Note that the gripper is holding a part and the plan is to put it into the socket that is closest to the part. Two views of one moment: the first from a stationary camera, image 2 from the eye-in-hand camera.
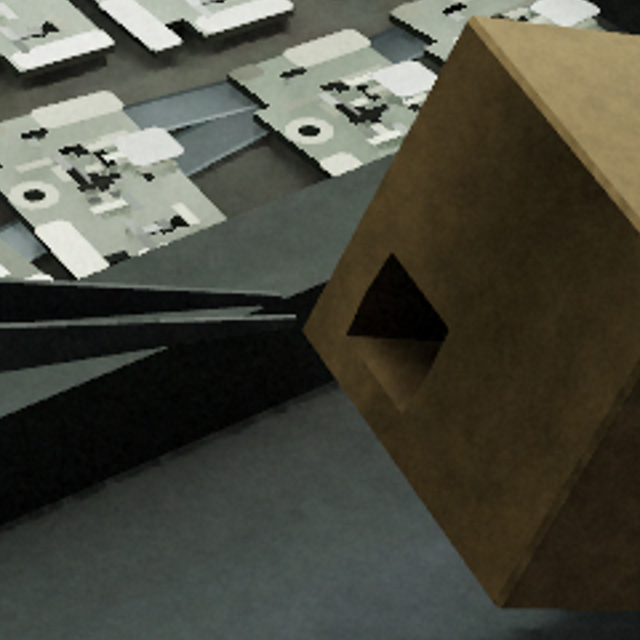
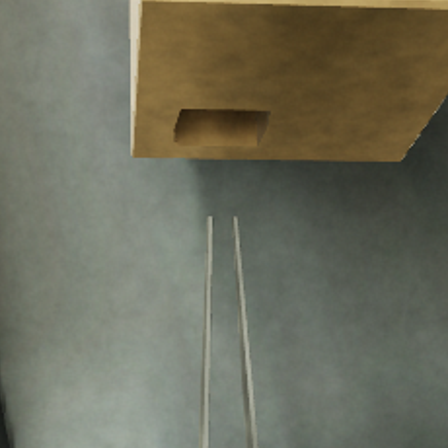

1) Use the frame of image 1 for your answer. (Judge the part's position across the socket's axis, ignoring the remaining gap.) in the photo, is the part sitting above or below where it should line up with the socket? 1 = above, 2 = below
1

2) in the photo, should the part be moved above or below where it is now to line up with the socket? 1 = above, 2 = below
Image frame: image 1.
2

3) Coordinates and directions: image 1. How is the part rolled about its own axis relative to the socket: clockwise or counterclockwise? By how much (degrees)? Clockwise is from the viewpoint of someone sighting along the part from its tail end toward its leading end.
Clockwise, 1 degree
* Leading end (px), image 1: [287, 309]
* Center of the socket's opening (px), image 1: [396, 332]
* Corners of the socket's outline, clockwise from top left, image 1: [389, 248], [451, 331], [404, 417], [343, 332]
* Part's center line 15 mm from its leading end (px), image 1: [138, 317]

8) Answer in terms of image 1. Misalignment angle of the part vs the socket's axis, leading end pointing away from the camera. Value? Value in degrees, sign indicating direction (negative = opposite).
-4

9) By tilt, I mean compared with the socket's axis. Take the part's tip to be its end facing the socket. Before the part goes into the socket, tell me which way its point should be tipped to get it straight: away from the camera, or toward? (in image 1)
Away
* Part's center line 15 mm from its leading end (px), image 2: [225, 340]
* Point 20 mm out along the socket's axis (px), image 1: [213, 321]
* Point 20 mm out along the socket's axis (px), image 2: [226, 279]
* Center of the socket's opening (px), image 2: [220, 128]
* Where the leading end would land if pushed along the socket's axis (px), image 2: [219, 122]

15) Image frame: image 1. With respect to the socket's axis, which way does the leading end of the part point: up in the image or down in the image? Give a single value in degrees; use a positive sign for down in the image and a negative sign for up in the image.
-5

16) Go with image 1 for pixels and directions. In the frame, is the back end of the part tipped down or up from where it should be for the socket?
down
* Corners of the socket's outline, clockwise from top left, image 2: [177, 108], [273, 110], [260, 146], [171, 145]
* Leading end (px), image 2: [222, 217]
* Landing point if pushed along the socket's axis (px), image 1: [401, 316]

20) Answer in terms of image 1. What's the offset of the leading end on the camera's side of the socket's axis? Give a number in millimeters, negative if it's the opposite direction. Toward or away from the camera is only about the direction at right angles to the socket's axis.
0.6

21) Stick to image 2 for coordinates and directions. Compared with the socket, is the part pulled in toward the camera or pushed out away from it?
Pulled in
